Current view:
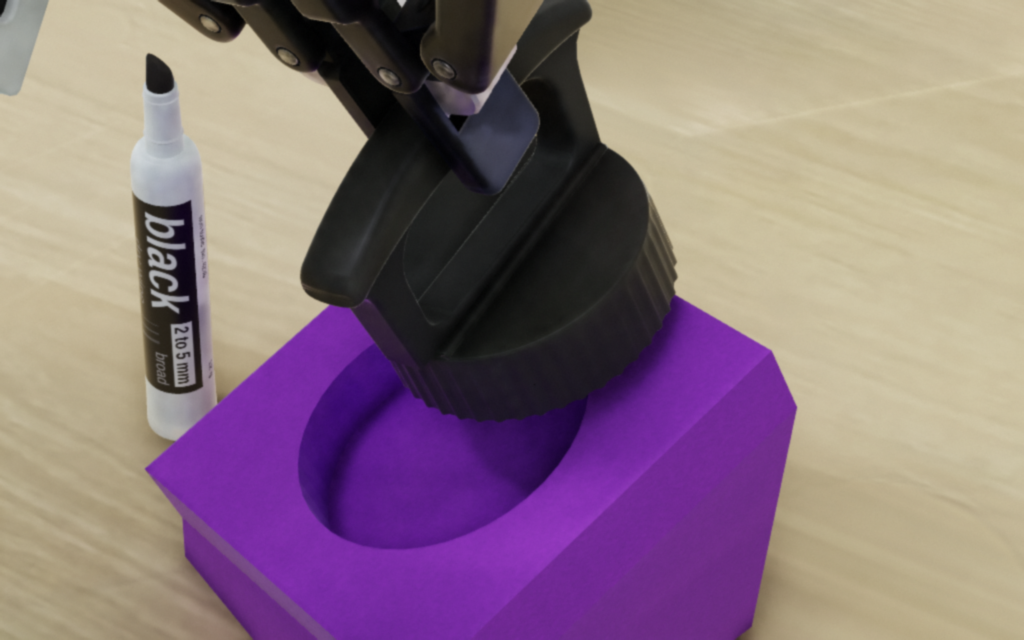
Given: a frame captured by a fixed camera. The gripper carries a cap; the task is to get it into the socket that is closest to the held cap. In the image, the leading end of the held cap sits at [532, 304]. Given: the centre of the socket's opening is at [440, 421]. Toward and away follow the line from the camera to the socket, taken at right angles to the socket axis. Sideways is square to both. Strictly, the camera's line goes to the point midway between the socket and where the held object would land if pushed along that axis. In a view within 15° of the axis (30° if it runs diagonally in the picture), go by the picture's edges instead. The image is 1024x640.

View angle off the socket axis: 47°
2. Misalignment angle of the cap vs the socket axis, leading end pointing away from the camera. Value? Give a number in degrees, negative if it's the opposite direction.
1
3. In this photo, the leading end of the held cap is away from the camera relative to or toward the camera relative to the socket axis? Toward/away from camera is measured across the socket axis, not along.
Away
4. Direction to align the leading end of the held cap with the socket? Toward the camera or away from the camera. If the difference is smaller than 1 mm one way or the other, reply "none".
Toward
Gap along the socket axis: 9 mm
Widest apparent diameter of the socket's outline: 314 px
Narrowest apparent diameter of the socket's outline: 214 px
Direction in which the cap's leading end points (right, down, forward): [0.33, 0.66, 0.68]
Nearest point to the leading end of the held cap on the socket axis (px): [424, 395]
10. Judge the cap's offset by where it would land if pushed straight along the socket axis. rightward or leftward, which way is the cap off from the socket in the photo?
rightward
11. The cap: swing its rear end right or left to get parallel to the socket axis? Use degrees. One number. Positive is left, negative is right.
2
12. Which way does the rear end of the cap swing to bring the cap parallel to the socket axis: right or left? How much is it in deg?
Left, 2°
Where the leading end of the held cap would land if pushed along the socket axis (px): [546, 331]
